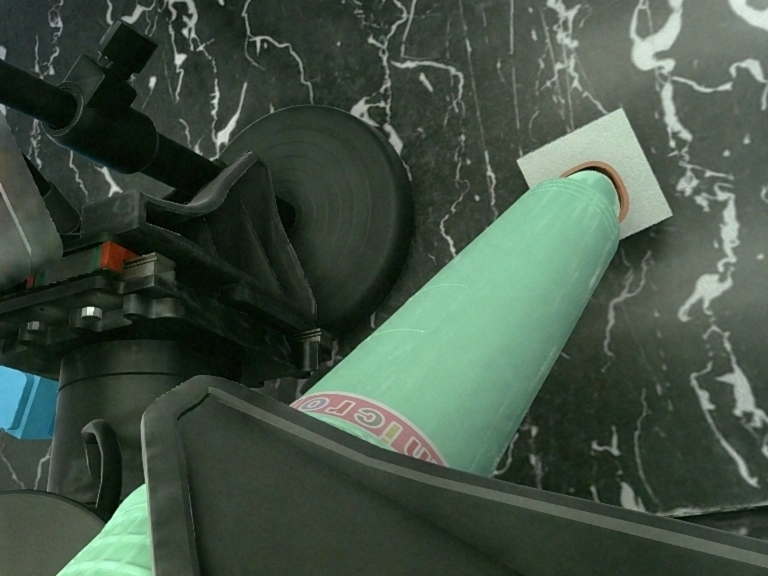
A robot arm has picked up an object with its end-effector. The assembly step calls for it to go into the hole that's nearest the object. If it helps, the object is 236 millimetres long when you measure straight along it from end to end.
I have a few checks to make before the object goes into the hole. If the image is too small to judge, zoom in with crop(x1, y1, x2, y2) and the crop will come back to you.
crop(470, 80, 680, 290)
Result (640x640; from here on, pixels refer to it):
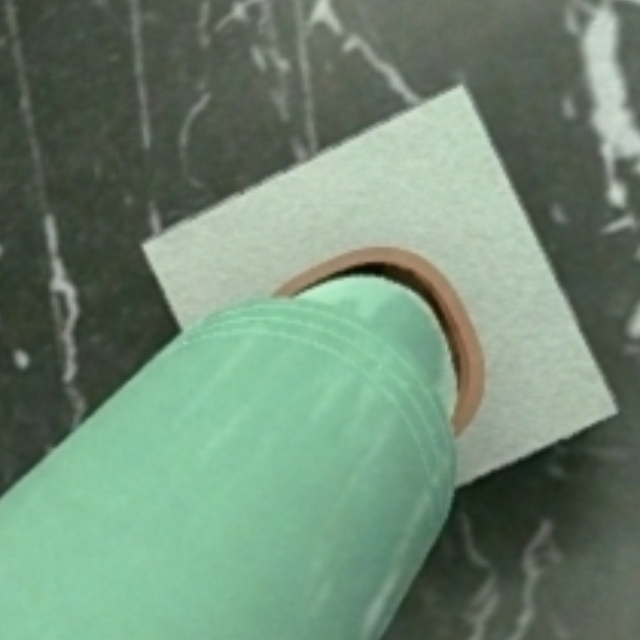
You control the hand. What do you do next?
Tilt the object's rear end 14° to the right and 15° toward the top of the picture, pivoting on its leading end. Move the object 0.002 m toward the bottom of the picture. Then slide it straight in.
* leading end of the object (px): (372, 351)
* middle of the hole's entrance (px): (365, 364)
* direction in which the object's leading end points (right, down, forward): [0.44, -0.38, 0.81]
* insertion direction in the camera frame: [0.21, -0.14, 0.97]
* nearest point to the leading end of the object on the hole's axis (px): (370, 368)
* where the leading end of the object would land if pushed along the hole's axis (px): (366, 348)
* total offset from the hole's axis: 0.002 m
